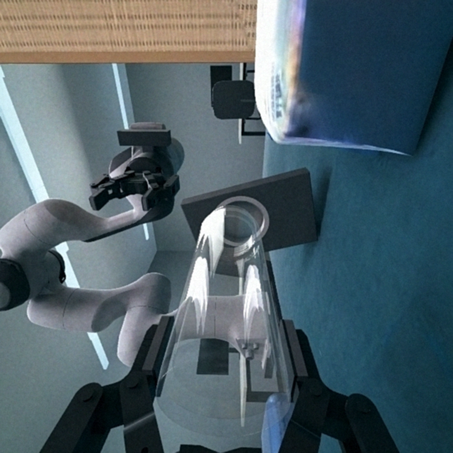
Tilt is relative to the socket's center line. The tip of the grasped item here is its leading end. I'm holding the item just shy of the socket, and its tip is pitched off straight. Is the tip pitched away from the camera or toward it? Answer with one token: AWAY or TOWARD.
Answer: AWAY

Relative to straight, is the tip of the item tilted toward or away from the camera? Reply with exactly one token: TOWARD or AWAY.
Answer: AWAY

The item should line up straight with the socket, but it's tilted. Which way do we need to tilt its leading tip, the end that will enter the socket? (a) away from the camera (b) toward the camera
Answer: b

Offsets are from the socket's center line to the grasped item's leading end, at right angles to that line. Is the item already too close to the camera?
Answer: Yes

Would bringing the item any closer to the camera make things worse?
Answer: Yes

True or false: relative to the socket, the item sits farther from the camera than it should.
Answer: False

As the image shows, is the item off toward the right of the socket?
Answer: No

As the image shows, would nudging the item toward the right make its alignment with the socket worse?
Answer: No

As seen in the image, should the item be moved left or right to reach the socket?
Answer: Right
